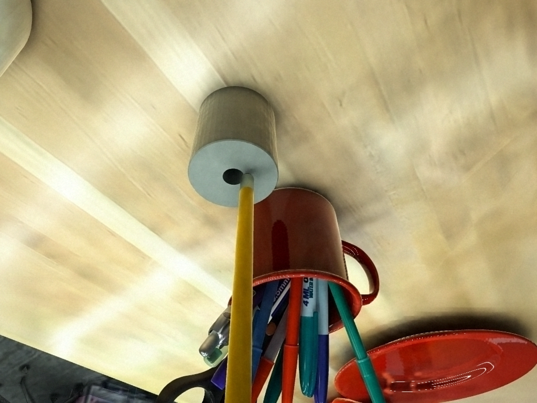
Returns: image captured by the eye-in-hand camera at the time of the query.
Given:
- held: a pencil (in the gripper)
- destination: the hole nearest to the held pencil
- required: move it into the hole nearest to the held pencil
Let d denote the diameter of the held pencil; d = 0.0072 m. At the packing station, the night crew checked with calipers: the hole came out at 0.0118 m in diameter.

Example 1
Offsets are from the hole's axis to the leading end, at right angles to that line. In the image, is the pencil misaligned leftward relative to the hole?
No

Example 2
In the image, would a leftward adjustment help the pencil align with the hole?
Yes

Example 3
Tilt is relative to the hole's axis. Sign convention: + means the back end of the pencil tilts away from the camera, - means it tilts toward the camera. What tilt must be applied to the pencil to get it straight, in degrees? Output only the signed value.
+11

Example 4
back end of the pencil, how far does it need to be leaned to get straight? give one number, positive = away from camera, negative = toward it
+11°

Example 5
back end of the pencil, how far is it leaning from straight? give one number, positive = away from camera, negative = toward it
-11°

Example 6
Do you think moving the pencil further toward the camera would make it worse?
Yes
